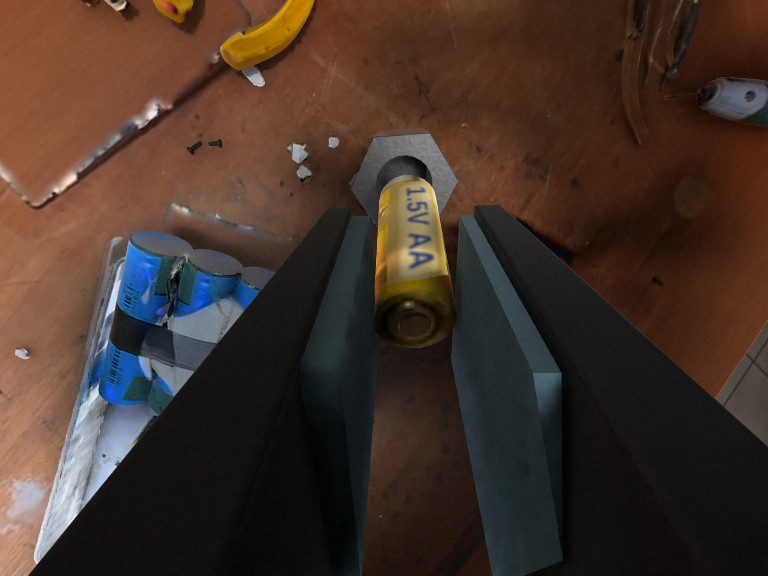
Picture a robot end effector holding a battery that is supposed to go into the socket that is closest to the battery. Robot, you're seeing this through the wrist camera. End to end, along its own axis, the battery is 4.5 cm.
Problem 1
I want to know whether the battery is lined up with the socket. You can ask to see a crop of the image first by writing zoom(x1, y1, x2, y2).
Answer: zoom(260, 90, 540, 370)
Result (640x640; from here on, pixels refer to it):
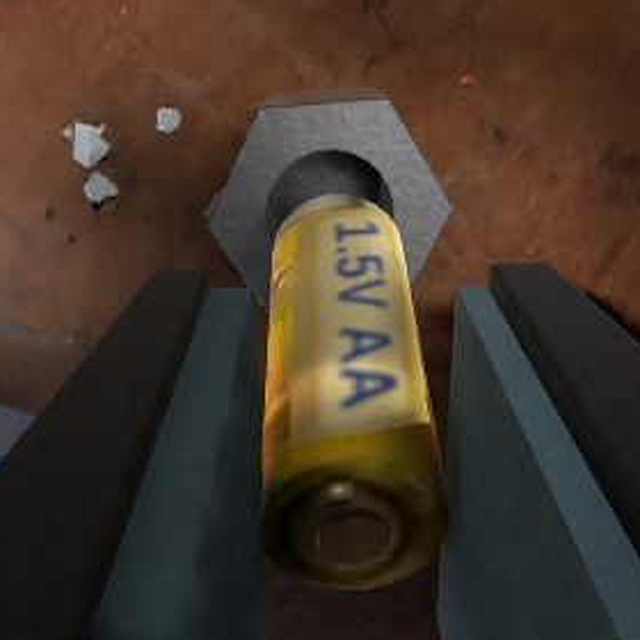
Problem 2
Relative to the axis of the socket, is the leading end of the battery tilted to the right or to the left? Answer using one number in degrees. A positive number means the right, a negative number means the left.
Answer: -0.4
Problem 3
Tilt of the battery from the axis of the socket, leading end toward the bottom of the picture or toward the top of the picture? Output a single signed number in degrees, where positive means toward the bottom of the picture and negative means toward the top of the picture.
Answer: -15.6
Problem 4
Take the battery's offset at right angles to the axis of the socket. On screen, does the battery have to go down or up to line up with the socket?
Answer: Down
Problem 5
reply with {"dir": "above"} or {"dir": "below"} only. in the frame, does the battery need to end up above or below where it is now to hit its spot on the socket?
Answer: {"dir": "below"}
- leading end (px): (337,252)
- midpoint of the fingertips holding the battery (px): (349,465)
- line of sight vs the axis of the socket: 9.4 deg
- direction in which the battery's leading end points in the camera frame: [0.02, -0.64, 0.77]
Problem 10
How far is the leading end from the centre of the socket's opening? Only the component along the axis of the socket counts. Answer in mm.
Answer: Unclear from nearly end-on: probably 24 to 38 mm. A side view would help.
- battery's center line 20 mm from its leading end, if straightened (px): (343,296)
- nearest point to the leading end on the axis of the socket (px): (336,267)
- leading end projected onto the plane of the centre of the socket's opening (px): (330,205)
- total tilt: 15.7 deg
